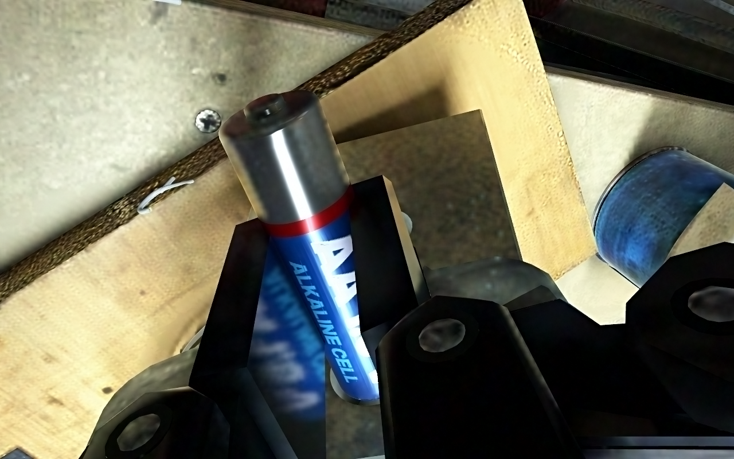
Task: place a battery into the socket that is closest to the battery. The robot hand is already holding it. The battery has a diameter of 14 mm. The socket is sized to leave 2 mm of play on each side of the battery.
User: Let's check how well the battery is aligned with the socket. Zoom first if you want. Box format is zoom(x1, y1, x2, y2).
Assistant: zoom(140, 29, 570, 459)
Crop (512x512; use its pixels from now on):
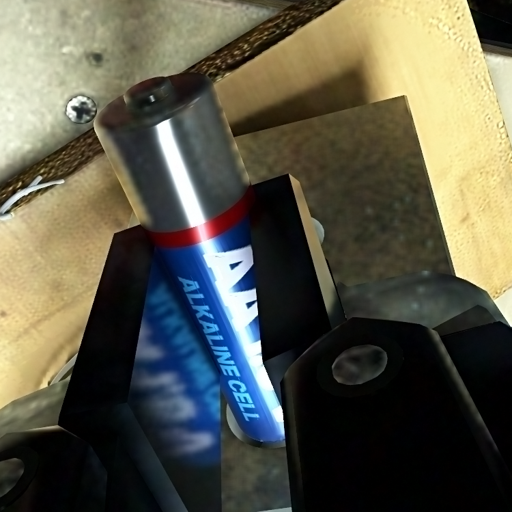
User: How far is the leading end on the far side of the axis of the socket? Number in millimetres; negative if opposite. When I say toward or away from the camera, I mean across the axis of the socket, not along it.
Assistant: -8.7
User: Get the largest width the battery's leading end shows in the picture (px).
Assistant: 97 px
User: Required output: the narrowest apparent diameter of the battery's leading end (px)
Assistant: 67 px
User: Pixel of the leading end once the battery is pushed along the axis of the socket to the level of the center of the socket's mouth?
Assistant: (298, 439)
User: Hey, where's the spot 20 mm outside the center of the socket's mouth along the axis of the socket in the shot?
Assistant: (241, 314)
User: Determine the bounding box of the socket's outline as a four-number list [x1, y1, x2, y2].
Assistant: [226, 356, 333, 448]
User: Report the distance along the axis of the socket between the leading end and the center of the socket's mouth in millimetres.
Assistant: 8.3 mm
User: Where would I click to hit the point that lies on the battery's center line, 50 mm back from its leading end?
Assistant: (146, 89)
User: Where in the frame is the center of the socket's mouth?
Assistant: (279, 399)
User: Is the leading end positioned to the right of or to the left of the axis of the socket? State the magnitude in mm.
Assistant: right, 0.2 mm
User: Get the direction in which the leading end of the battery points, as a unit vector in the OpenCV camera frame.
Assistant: [0.31, 0.81, 0.50]
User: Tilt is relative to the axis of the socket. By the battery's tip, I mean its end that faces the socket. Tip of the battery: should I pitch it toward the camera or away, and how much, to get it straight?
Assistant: Away, 6°
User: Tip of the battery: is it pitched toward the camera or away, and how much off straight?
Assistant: Toward, 6°
